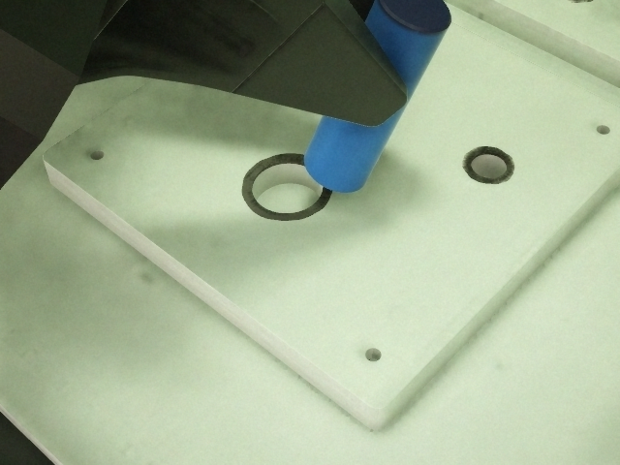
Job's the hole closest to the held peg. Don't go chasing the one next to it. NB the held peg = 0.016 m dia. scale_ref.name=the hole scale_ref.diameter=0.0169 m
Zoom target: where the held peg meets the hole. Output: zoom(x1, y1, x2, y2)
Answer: zoom(150, 0, 500, 350)
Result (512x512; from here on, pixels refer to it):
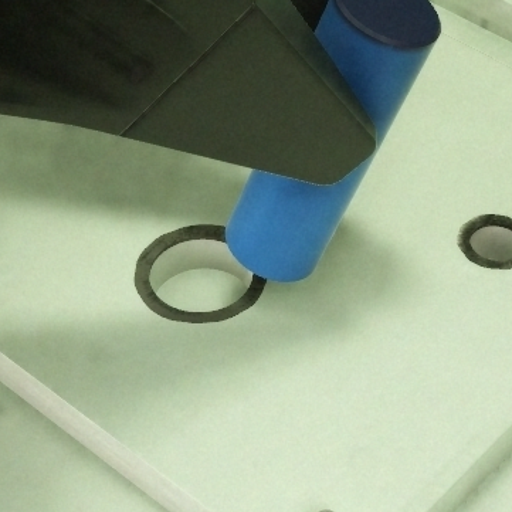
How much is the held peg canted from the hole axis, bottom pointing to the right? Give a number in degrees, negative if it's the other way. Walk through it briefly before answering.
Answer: Bottom at (270, 247)
30 mm back along its center line: (338, 110)
If it were straight, that would be at (269, 104)
The difference has a component of 68.9 px to the right
At about 6.8 px/mm, that's 68.9 / 6.8 = 10.1 mm
Its rear end leans asin(10.1 / 30) = 20° that way, so its bottom points to the left
So: -20
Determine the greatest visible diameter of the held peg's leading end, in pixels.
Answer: 99 px
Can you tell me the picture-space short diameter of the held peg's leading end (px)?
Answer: 65 px
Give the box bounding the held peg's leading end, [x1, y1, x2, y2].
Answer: [224, 211, 316, 284]
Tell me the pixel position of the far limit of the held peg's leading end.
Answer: (268, 212)
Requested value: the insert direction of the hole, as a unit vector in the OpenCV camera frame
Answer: [0.02, 0.65, 0.76]
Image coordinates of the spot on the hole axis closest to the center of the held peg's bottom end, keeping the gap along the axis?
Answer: (199, 248)
